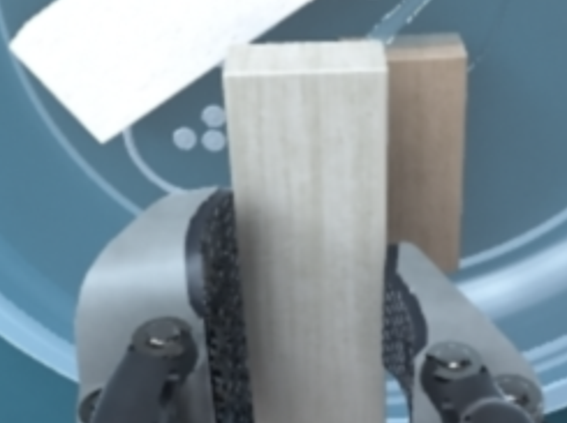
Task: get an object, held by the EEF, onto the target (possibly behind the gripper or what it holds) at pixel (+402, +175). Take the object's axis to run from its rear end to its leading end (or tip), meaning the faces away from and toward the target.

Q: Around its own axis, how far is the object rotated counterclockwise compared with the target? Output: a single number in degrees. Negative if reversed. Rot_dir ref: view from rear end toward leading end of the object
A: -1
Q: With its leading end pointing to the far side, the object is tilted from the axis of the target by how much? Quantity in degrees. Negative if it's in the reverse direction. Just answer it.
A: 1
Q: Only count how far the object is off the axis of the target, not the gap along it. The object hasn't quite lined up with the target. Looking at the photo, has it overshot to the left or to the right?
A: It has overshot to the left.
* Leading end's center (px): (313, 236)
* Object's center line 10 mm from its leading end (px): (313, 263)
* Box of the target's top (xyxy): [336, 54, 470, 280]
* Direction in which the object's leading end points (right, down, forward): [-0.03, -0.49, 0.87]
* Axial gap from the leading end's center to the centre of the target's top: 21.2 mm
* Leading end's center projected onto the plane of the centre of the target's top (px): (312, 186)
